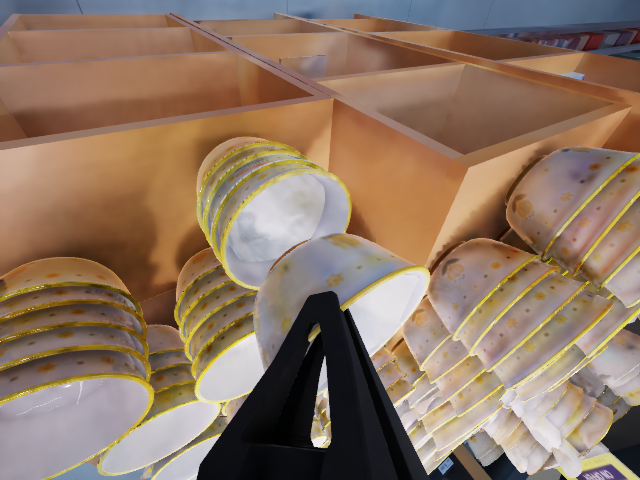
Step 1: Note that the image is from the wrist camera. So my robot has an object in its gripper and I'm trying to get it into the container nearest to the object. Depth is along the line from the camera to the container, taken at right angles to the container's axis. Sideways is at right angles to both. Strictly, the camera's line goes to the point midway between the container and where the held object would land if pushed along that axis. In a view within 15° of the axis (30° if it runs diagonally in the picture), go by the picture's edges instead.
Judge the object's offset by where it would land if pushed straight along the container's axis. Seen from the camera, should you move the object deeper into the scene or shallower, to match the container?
Deeper
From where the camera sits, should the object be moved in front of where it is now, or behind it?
behind
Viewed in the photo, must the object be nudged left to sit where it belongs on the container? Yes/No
No
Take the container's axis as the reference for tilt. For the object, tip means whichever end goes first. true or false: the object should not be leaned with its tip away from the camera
false
